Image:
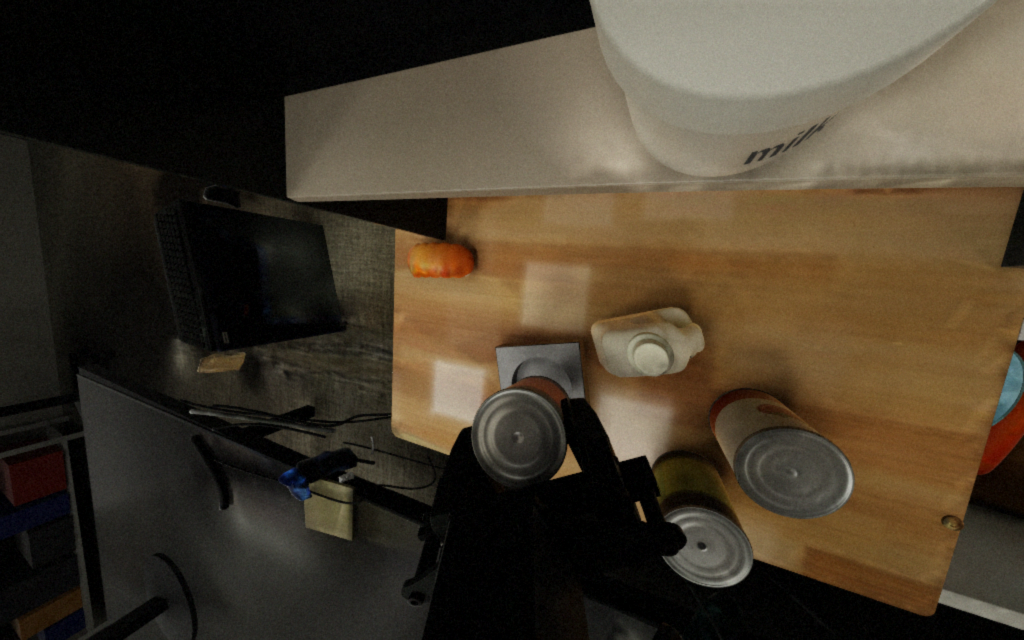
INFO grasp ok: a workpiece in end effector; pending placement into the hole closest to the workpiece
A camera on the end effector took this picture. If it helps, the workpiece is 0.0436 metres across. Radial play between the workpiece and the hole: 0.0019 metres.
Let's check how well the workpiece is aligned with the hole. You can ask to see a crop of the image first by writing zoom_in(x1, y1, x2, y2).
zoom_in(450, 300, 650, 500)
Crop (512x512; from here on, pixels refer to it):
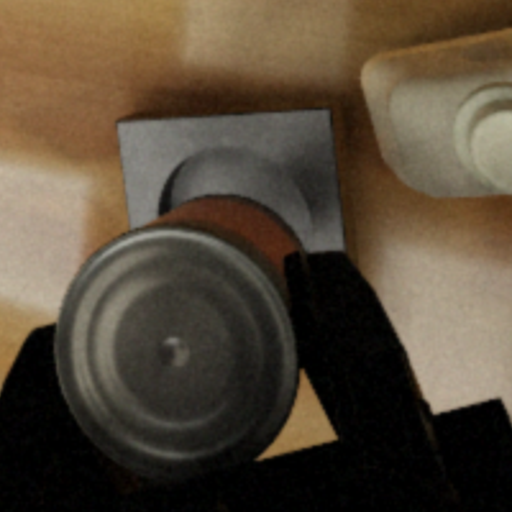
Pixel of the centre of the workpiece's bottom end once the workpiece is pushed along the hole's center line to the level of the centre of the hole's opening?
(261, 235)
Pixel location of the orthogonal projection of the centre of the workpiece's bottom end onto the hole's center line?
(189, 269)
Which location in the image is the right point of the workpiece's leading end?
(313, 292)
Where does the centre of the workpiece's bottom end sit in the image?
(224, 281)
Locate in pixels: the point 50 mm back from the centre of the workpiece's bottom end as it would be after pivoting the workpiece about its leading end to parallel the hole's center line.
(144, 380)
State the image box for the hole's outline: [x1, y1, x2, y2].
[157, 146, 311, 303]
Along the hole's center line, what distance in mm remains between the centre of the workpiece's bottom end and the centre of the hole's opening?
36 mm
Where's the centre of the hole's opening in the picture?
(231, 225)
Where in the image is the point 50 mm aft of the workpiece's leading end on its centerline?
(184, 336)
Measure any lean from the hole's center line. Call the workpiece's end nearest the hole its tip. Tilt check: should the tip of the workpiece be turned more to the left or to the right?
right
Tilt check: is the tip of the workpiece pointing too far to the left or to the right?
left
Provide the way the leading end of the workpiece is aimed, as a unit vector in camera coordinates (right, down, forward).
[0.23, 0.09, 0.97]
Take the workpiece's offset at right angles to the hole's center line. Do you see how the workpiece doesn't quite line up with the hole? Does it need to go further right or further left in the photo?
It needs to go further left.
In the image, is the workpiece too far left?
No
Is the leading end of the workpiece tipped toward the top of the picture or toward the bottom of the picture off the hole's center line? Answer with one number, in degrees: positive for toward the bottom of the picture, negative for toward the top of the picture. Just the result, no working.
11
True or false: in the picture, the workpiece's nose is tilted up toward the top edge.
False
